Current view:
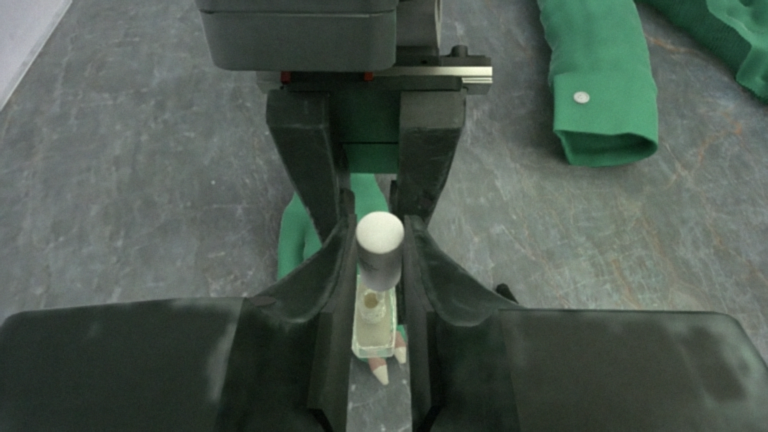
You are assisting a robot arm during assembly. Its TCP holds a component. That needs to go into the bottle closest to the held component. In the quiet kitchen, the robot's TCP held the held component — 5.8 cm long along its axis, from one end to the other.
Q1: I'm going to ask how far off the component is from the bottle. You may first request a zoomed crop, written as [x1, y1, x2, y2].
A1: [330, 260, 430, 360]
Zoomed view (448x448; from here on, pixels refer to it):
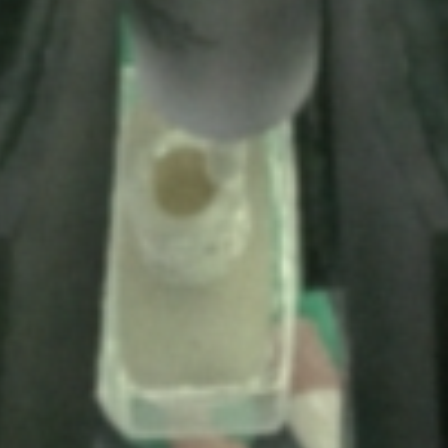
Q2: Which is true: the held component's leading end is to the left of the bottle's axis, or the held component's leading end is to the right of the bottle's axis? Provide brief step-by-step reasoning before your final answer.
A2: Lower end at [226, 174], bottle at [184, 180]
Gap along the axis ≈ 2.1 mm
Pushed straight in, it lands at [227, 181]
Its miss has a component of 42.7 px to the right
Scale that way ≈ 10.34 px/mm
Offset = 42.7 / 10.34 = 4.1 mm
So: right
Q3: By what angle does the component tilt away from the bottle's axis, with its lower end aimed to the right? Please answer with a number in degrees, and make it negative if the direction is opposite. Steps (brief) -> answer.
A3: Lower end at [226, 174]
30 mm back along its center line: [225, 40]
If it were straight, that would be at [219, 57]
The difference has a component of 7.8 px to the right
At about 12.15 px/mm, that's 7.8 / 12.15 = 0.6 mm
Its tail end leans asin(0.6 / 30) = 1° that way, so its lower end points to the left
So: -1
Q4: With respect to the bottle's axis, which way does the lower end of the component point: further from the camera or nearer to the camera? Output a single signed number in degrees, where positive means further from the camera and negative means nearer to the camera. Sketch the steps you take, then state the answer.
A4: Lower end at [226, 174]
30 mm back along its center line: [225, 40]
If it were straight, that would be at [219, 57]
The difference has a component of 16.6 px further from the camera
At about 11.36 px/mm, that's 16.6 / 11.36 = 1.5 mm
Its tail end leans asin(1.5 / 30) = 3° that way, so its lower end points nearer to the camera
So: -3
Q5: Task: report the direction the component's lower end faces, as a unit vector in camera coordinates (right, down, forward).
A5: [0.00, 0.53, 0.85]
